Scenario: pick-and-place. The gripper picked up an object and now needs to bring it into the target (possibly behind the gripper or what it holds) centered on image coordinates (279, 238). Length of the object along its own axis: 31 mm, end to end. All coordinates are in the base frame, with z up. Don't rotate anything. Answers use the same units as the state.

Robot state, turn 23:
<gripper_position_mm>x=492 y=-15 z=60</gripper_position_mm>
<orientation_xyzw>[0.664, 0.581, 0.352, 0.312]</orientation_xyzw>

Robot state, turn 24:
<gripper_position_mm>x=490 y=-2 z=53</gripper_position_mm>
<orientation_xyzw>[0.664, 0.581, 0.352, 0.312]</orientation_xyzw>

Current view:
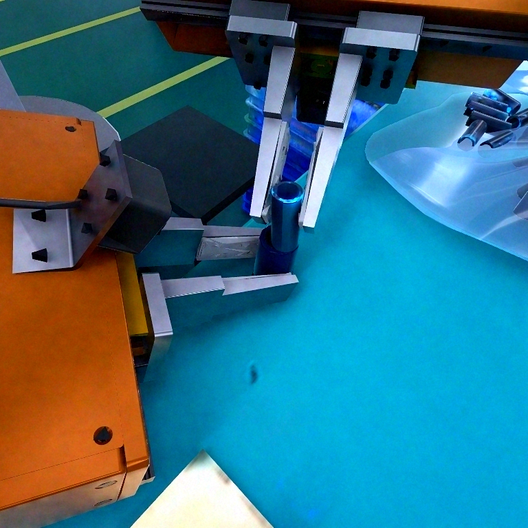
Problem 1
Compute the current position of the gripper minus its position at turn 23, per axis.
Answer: x=-2 y=13 z=-7

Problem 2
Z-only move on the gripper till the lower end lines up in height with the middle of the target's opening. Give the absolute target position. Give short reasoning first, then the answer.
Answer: Now at x=490 y=-2 z=53
Move by x=0 y=0 z=-2
x: 490 + 0 = 490
y: -2 + 0 = -2
z: 53 - 2 = 51
Final answer: x=490 y=-2 z=51
